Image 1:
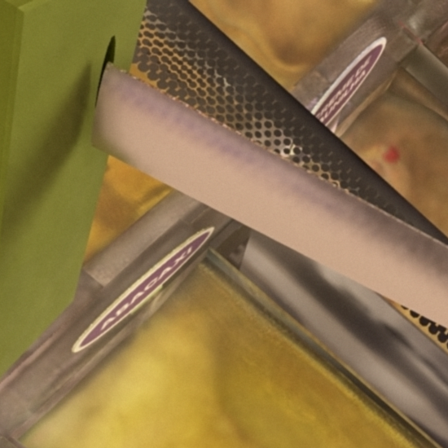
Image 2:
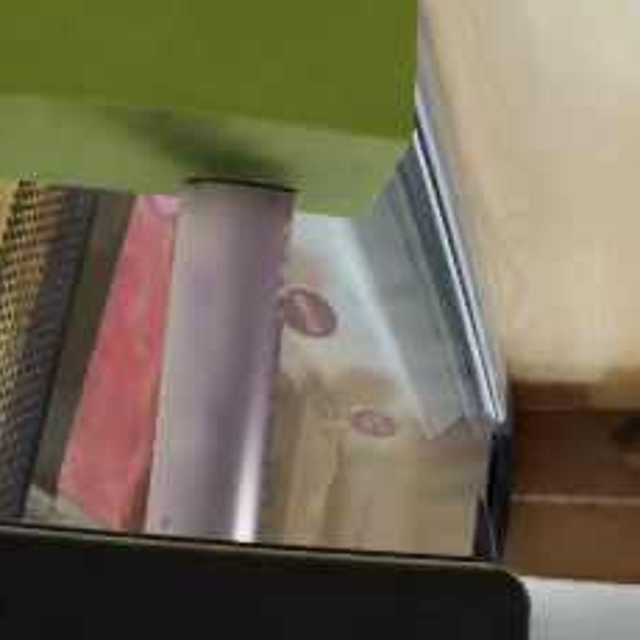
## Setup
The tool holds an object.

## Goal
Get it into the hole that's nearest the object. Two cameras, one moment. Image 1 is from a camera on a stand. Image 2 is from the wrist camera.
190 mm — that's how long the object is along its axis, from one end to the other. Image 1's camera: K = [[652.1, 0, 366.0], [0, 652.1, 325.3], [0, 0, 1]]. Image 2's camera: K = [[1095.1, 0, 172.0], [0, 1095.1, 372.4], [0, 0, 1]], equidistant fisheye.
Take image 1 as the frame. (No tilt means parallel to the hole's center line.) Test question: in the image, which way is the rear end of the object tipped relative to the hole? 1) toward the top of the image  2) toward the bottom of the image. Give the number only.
1
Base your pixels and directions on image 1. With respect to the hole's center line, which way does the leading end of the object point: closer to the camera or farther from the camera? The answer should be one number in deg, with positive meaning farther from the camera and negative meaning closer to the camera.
-4
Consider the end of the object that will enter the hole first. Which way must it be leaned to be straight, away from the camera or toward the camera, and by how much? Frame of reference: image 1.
Away from the camera, 4°
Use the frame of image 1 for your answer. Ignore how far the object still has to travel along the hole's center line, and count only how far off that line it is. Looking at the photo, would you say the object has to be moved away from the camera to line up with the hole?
Yes
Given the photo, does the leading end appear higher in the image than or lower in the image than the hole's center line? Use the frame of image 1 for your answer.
lower
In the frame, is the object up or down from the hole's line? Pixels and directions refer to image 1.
It's down from the line in the frame.
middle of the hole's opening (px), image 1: (104, 81)
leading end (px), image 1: (99, 105)
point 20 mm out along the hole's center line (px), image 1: (214, 148)
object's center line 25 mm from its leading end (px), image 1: (244, 182)
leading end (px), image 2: (238, 187)
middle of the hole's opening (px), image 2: (242, 185)
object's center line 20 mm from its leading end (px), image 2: (225, 322)
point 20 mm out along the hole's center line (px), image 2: (229, 314)
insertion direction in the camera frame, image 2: [0.11, -0.98, 0.19]
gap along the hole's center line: 2 mm
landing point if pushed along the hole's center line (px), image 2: (239, 173)
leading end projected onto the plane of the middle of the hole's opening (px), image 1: (86, 97)
